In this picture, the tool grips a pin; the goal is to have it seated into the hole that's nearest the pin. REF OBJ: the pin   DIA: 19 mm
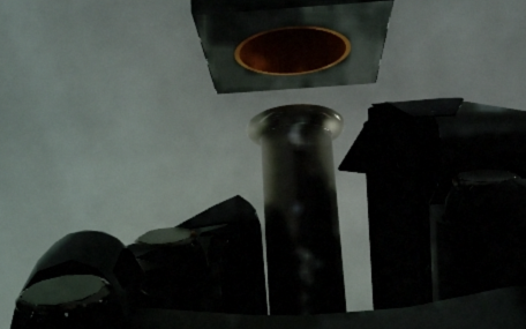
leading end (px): [294, 122]
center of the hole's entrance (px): [292, 52]
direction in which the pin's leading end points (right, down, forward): [-0.04, -0.94, 0.33]
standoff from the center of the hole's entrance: 15 mm
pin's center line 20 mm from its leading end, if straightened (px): [301, 223]
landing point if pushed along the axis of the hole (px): [290, 49]
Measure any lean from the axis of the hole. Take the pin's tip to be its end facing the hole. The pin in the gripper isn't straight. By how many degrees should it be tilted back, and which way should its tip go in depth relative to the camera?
4°, tip toward the camera
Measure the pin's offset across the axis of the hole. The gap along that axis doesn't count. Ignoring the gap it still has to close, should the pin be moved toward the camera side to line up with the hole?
No
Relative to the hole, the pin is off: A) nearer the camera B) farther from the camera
A
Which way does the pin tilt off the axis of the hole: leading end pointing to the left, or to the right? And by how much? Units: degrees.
0 deg
